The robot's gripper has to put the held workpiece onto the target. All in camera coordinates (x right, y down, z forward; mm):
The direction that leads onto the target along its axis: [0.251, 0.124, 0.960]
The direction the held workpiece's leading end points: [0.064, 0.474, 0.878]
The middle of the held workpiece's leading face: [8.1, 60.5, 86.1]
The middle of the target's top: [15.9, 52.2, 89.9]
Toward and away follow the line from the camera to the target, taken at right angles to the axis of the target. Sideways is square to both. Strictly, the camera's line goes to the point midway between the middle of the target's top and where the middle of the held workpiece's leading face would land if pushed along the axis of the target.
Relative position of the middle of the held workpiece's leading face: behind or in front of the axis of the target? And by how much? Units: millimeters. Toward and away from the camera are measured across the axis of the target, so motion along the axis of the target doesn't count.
Behind, 10.3 mm
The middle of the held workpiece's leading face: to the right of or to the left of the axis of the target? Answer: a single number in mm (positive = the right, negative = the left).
-4.3
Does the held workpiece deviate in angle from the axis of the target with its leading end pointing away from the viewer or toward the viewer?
Away
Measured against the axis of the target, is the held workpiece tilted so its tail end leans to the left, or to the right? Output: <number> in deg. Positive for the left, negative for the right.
-4.2
